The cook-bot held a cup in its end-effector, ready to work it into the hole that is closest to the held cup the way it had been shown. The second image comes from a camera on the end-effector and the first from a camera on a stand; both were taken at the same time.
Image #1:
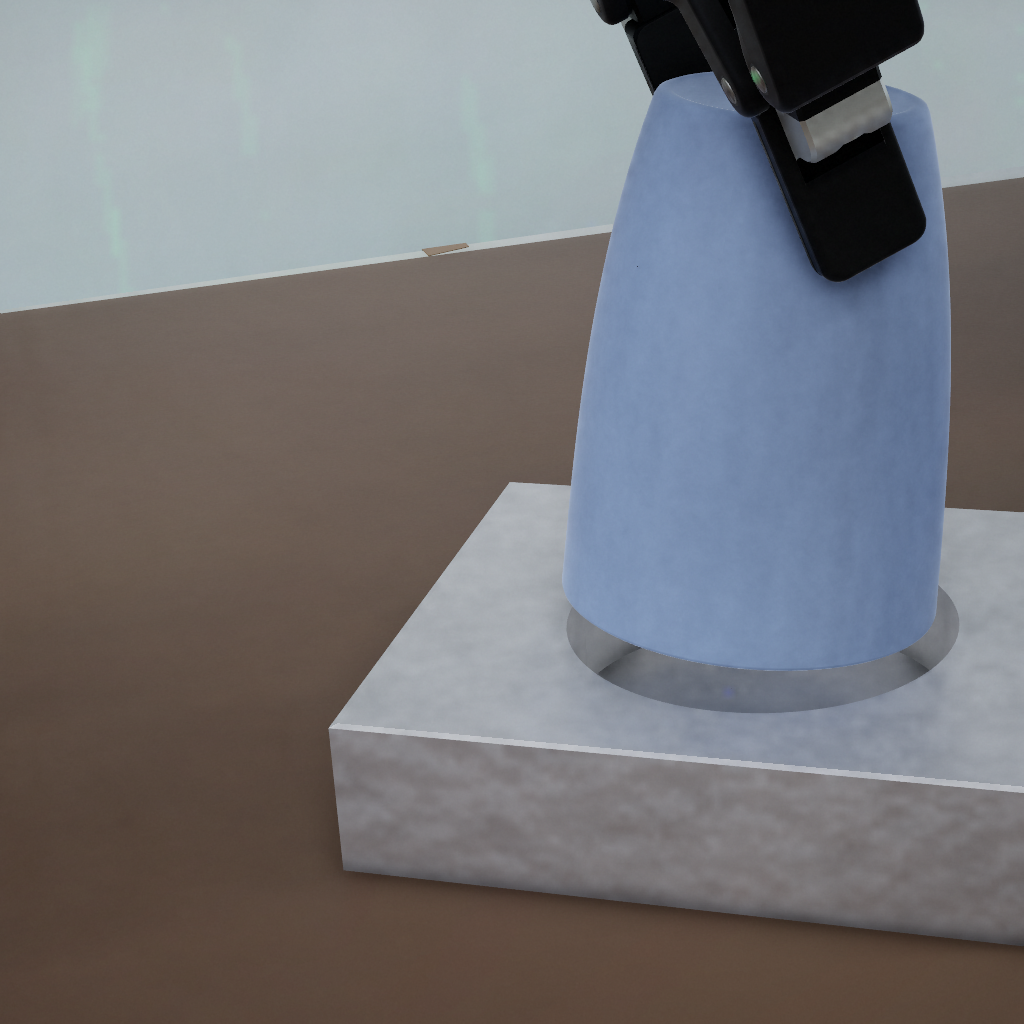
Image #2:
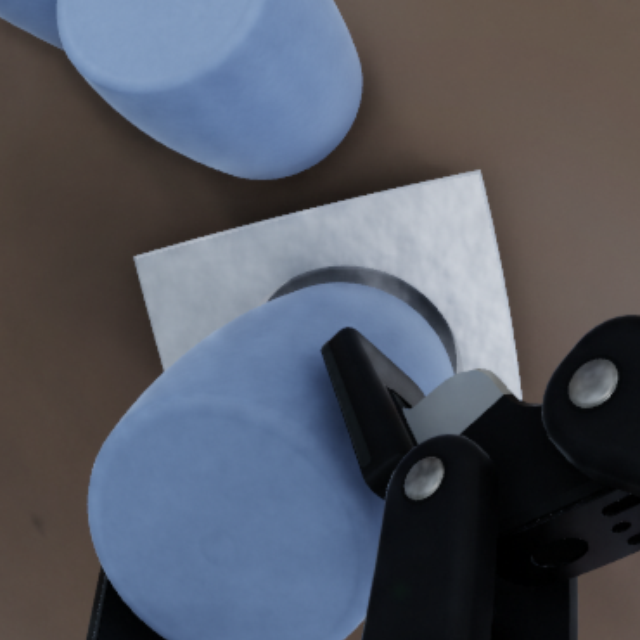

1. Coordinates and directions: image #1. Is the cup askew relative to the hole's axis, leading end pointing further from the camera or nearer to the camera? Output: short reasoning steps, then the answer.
If it were straight, the cup would be seen about 64° from end-on
It's seen about 67° from end-on
Its rear end leans 67 - 64 = 3° further from the camera, so its leading end points nearer to the camera
So: Nearer

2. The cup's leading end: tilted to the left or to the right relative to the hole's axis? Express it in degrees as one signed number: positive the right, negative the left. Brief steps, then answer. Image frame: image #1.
Leading end at [747, 593]
50 mm back along its center line: [767, 365]
If it were straight, that would be at [742, 368]
The difference has a component of 25.2 px to the right
At about 5.0 px/mm, that's 25.2 / 5.0 = 5.0 mm
Its rear end leans asin(5.0 / 50) = 6° that way, so its leading end points to the left
So: -6

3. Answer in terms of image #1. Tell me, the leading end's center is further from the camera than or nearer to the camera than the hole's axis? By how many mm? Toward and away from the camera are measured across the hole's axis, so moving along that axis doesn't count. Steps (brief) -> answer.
Image #1: leading end at [747, 593], hole at [761, 619]
Image #2: leading end at [340, 398], hole at [345, 384]
Let g be the gap along the axis, d the offset away from image #1's camera, and s the offset to the right in image #1
s ≈ -2.7 mm
In image #1 it looks 5.4 mm out along the axis: 0.9 g + 0.44 d = 5.4
In image #2 it looks -0.2 mm across the axis (right is positive): -0.77 d - 0.64 s = -0.2
Solving: g = 4.8 mm, d = 2.5 mm
So: 2.5 mm further

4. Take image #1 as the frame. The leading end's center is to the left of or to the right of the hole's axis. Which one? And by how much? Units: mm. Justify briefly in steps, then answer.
Leading end at [747, 593], hole at [761, 619]
Gap along the axis ≈ 4.8 mm
Pushed straight in, it lands at [748, 614]
Its miss has a component of 12.8 px to the left
Scale that way ≈ 4.8 px/mm
Offset = 12.8 / 4.8 = 2.7 mm
So: 2.7 mm left
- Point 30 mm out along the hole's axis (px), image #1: [758, 487]
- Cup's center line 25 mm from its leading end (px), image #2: [324, 419]
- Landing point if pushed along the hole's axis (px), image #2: [341, 394]

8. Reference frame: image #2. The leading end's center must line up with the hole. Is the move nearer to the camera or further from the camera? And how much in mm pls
3.7 mm nearer

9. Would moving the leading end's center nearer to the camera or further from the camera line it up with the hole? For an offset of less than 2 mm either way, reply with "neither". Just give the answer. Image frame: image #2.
Nearer
